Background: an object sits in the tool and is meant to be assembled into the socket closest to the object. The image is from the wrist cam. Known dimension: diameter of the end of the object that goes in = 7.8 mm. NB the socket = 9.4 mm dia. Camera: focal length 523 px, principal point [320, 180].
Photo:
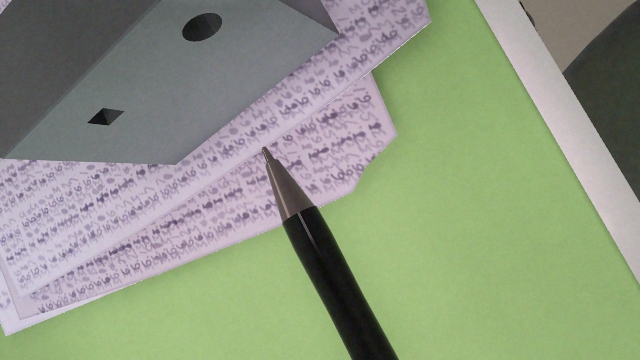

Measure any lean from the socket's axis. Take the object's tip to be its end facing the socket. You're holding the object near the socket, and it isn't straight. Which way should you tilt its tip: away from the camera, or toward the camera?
away

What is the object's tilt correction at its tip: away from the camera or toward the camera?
The tip needs 2.5° away from the camera.

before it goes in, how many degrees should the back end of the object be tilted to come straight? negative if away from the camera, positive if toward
+2.5°

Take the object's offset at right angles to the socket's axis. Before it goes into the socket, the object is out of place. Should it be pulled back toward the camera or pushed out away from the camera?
Pushed out

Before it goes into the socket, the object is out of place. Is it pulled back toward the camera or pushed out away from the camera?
Pulled back
